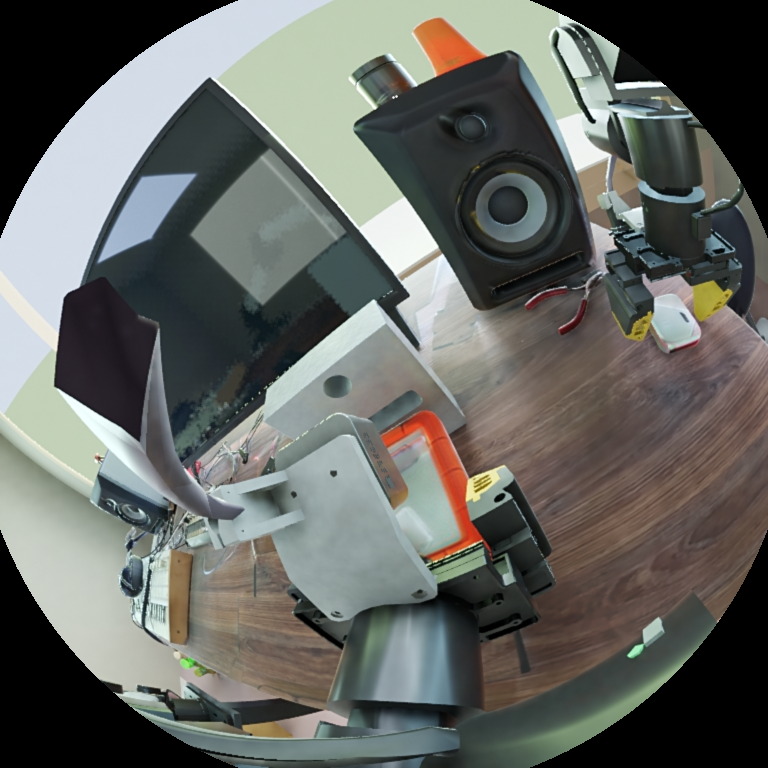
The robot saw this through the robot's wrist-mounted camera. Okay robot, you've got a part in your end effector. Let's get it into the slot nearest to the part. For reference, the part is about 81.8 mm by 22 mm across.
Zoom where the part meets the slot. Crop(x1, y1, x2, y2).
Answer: crop(250, 350, 510, 610)
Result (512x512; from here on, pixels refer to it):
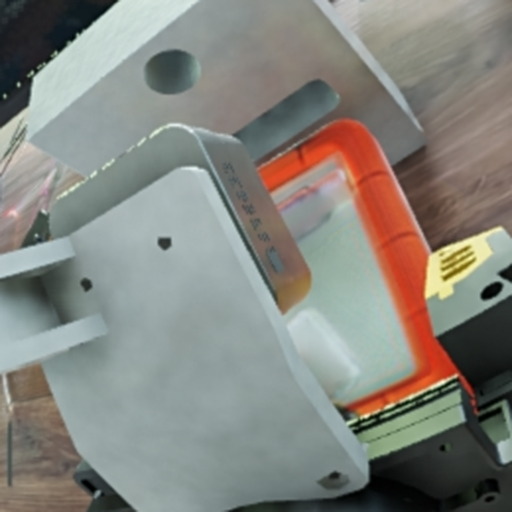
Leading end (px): (283, 165)
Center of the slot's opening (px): (256, 140)
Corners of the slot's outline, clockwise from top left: (171, 175), (318, 74), (344, 101), (203, 195)
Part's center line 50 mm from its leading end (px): (315, 261)
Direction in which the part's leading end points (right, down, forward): [-0.22, -0.63, 0.75]
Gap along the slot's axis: 14.2 mm
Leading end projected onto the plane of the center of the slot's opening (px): (276, 142)
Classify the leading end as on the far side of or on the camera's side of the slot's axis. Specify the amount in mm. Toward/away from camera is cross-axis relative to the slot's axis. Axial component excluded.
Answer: Far side, 5.6 mm
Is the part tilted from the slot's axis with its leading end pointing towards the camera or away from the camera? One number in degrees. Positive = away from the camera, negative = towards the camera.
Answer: -0.2
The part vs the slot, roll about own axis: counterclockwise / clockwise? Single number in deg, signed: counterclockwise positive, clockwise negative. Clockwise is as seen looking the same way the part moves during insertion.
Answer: -1.1
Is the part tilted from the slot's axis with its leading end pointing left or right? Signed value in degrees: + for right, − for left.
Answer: +0.2
